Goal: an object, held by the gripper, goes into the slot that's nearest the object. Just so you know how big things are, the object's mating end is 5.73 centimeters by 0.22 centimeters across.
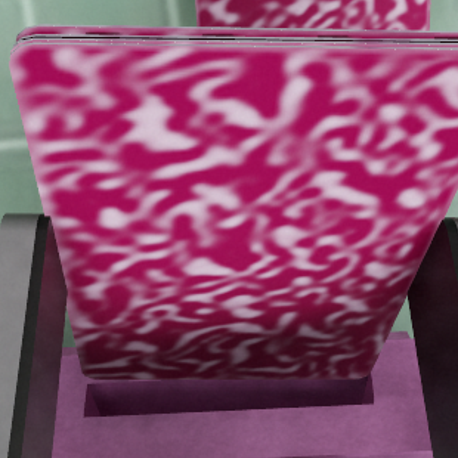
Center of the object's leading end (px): (226, 375)
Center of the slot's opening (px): (228, 393)
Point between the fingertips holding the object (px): (243, 258)
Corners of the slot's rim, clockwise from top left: (85, 383), (370, 370), (376, 403), (83, 417)
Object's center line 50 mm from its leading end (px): (244, 234)
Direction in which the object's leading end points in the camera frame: [-0.03, 0.60, 0.80]
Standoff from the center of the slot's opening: 13.9 mm
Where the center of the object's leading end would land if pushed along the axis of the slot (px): (229, 403)
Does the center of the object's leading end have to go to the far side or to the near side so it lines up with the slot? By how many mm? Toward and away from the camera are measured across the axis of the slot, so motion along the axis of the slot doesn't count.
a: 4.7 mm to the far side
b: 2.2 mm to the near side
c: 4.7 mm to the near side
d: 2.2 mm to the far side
d
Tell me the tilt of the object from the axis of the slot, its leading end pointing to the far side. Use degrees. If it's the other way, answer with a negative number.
+1
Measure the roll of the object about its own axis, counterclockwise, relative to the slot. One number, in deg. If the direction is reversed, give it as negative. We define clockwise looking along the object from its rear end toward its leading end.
-1
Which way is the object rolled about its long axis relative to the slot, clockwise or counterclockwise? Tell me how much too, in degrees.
Clockwise, 1 degree
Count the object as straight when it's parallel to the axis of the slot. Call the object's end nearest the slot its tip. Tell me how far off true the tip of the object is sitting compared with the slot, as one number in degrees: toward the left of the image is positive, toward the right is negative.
5°
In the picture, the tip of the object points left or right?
left
